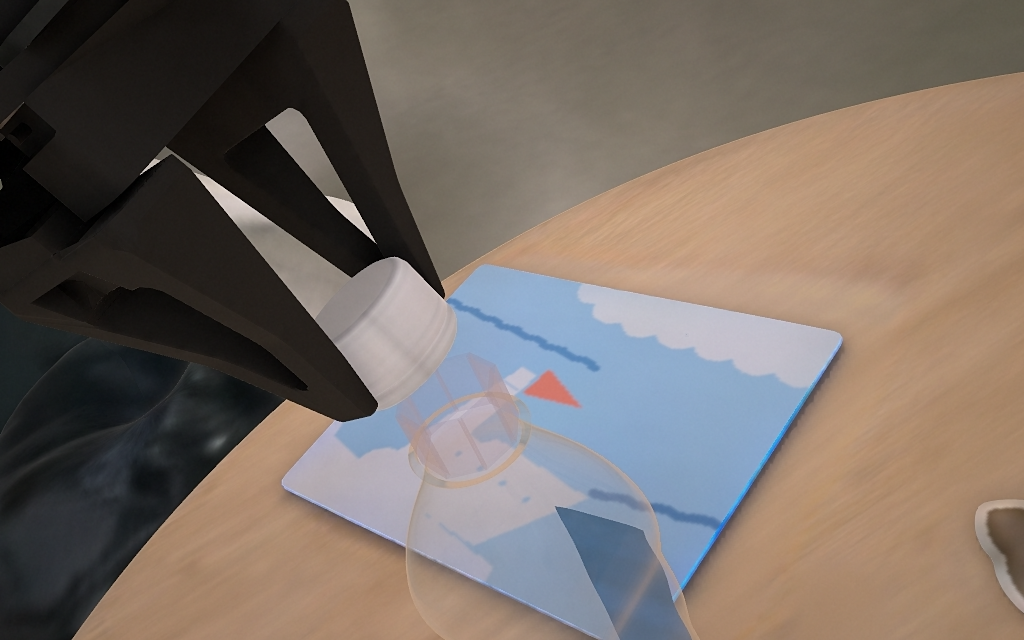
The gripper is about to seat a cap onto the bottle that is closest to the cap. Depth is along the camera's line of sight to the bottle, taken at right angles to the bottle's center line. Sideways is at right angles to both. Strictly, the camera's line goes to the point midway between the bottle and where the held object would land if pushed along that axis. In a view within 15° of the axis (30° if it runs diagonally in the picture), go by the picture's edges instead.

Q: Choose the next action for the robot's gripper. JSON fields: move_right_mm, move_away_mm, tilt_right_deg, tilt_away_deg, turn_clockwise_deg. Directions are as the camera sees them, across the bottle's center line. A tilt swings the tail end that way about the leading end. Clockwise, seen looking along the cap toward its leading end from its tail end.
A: {"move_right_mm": 4.0, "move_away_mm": -3.6, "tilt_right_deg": 17, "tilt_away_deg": -12, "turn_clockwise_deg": 0}
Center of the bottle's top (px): (445,390)
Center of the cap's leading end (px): (412,363)
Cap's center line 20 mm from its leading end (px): (353,308)
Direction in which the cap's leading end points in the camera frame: [0.64, 0.66, 0.39]
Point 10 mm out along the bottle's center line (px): (429,360)
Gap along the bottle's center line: 9.1 mm
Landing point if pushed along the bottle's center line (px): (426,390)
